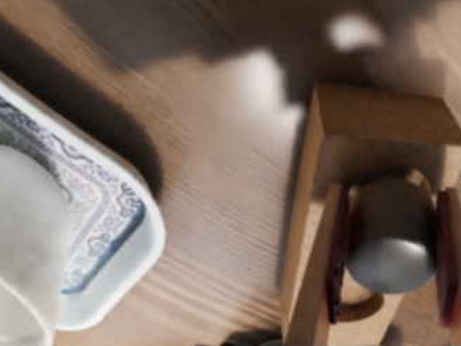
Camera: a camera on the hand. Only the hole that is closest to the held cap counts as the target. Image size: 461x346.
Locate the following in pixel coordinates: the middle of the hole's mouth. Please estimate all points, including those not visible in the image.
x=388, y=199
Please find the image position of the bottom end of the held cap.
x=392, y=212
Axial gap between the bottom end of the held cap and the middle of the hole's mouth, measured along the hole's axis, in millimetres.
7.2 mm
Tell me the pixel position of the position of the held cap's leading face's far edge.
x=400, y=241
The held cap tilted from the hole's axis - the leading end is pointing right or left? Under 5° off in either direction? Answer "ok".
Right
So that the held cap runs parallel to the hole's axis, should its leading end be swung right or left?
Left
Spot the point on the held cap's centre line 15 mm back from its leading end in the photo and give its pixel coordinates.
x=391, y=242
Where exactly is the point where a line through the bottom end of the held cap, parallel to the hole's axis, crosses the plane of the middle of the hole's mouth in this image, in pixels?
x=388, y=199
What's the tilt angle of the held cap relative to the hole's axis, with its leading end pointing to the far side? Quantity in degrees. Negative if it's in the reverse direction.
+5.5
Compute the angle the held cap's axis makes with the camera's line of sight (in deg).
42.8
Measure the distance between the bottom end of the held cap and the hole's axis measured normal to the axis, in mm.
0.3
